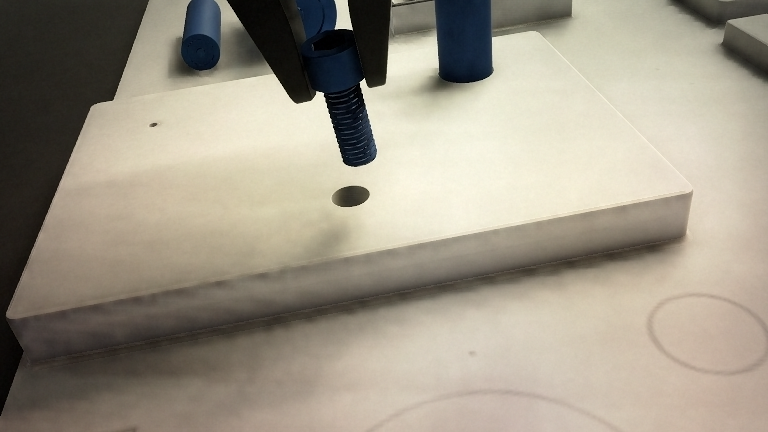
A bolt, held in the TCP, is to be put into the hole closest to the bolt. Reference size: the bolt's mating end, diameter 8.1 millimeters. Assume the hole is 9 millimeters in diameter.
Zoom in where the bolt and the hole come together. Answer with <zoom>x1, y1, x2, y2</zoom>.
<zoom>250, 40, 470, 260</zoom>
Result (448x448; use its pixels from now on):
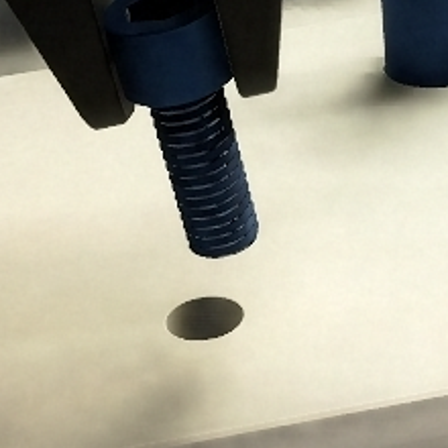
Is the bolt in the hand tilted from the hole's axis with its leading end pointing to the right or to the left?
Right
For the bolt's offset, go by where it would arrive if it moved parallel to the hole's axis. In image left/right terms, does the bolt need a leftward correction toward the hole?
Yes
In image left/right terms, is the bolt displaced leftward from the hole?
No
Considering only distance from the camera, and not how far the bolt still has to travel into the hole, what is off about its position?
It is too close to the camera
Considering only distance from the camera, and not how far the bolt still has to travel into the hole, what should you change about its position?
Move it farther from the camera
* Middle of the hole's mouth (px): (204, 317)
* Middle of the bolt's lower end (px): (224, 239)
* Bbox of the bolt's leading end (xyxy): [189, 218, 260, 261]
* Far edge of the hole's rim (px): (201, 297)
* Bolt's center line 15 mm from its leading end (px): (192, 122)
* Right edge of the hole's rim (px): (242, 311)
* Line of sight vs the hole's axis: 57 degrees
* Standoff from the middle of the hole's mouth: 11.3 mm
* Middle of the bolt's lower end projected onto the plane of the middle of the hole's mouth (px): (237, 323)
